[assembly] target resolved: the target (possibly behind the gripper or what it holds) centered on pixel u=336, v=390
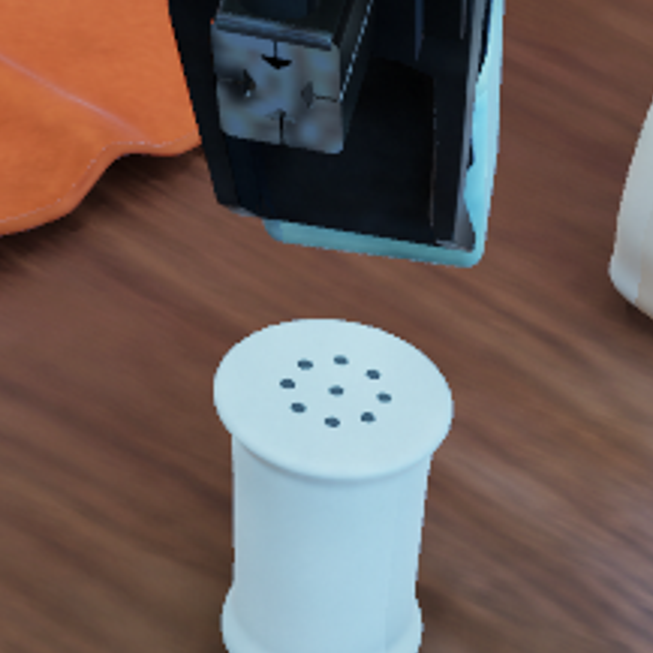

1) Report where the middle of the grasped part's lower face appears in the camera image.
(385, 197)

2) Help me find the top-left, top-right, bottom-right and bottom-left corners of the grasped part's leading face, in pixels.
(296, 122), (497, 153), (480, 276), (262, 246)

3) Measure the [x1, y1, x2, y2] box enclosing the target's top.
[213, 315, 452, 471]

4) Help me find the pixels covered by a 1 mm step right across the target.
8.1

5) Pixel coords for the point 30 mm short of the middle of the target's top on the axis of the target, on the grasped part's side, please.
(346, 199)

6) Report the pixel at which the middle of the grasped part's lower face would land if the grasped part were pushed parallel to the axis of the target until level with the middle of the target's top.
(374, 351)

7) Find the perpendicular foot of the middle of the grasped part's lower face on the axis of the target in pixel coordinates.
(344, 235)

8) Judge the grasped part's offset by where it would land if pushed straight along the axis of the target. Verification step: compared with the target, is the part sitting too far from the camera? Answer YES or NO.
YES

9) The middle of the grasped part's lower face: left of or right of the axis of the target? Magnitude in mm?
4.4 mm right

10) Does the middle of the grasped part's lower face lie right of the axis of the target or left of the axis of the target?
Right

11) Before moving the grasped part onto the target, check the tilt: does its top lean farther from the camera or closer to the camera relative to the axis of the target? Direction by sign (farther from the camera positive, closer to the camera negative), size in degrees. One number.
-2

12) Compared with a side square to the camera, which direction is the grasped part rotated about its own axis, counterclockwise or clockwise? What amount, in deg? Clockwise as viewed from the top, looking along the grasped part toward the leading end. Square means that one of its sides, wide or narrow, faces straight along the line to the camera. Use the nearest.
8° clockwise

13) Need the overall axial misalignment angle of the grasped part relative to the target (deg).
5
